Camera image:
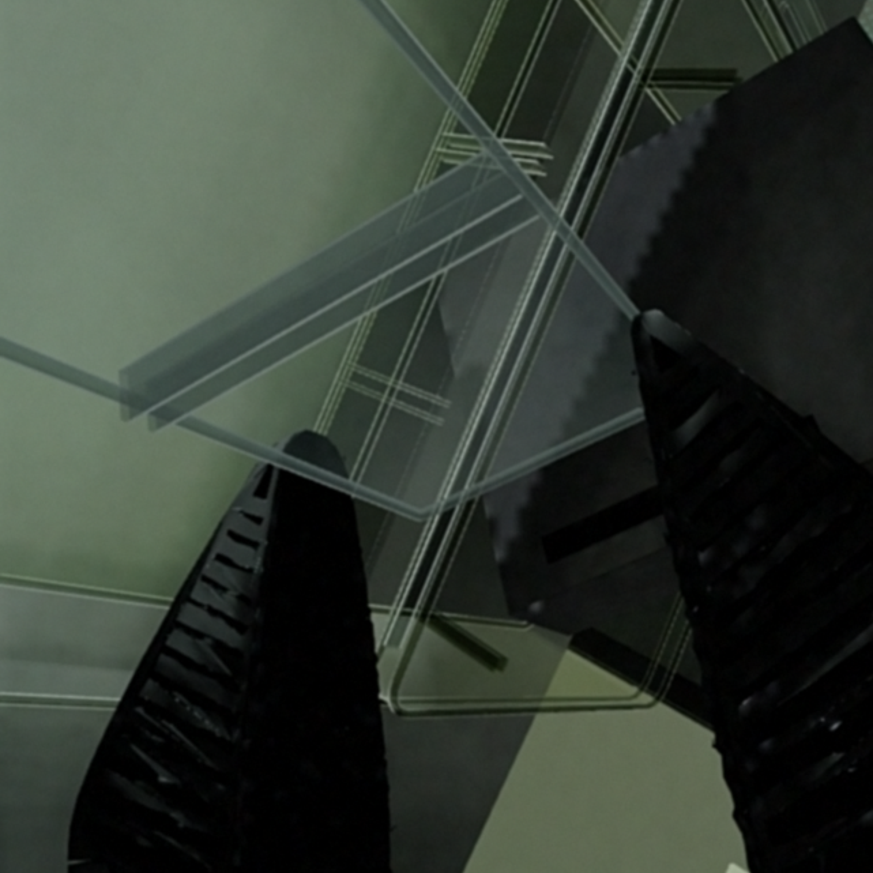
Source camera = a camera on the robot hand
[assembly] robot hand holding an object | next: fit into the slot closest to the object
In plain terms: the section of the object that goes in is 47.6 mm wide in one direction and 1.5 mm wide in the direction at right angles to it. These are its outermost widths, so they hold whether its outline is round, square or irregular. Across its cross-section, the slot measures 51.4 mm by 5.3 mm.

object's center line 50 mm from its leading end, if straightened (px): (320, 301)

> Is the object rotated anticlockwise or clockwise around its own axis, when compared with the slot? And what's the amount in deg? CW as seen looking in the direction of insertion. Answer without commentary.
clockwise, 0.2 deg
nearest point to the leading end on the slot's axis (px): (605, 439)

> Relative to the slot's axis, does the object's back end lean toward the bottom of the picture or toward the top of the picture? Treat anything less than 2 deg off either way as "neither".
down
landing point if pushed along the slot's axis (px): (626, 506)

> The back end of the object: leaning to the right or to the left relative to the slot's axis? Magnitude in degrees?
right, 3.0 deg

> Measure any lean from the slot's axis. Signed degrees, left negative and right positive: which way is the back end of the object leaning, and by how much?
+3.0°
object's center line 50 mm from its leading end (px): (339, 317)
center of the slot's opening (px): (673, 493)
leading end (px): (552, 456)

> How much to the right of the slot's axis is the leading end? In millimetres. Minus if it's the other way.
-9

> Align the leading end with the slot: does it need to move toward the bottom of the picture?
no
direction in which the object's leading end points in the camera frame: [0.45, 0.32, 0.83]

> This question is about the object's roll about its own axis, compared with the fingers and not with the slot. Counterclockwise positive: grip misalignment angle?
+8.8°

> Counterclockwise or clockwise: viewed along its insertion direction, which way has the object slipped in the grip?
It has slipped counterclockwise in the grip.
